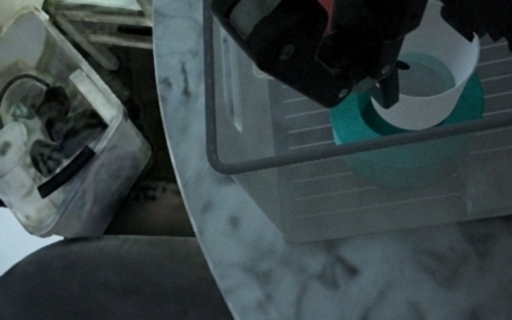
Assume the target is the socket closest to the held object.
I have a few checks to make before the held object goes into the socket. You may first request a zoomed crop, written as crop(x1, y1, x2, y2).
crop(300, 20, 480, 200)
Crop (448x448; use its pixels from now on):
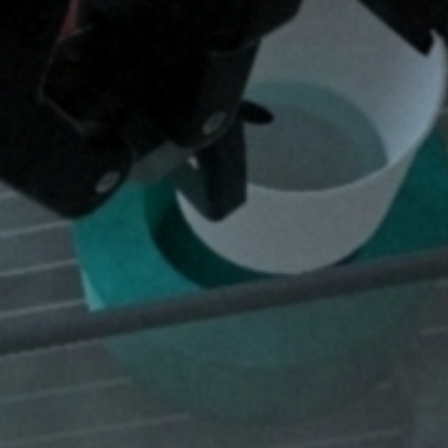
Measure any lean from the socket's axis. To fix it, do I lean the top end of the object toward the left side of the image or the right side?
Left side
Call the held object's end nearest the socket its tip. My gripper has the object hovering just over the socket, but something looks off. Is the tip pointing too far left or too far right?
Too far left.
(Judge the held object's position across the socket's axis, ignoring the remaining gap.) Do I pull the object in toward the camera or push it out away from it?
Pull it in toward the camera, 4 mm.
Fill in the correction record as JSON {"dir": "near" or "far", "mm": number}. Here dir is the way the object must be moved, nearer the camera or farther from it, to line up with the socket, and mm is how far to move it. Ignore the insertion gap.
{"dir": "near", "mm": 4}
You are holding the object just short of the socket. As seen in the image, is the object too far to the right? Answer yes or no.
Yes
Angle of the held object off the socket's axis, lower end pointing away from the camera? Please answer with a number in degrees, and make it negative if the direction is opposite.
8.4
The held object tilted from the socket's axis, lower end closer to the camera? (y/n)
No
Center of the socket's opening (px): (257, 198)
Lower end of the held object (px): (282, 174)
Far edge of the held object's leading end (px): (289, 77)
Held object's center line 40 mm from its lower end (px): (299, 92)
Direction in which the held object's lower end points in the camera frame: [0.22, 0.24, 0.95]
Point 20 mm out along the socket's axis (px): (259, 148)
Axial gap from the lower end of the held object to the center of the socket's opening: 3 mm
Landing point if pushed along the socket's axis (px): (281, 182)
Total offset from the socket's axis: 6 mm
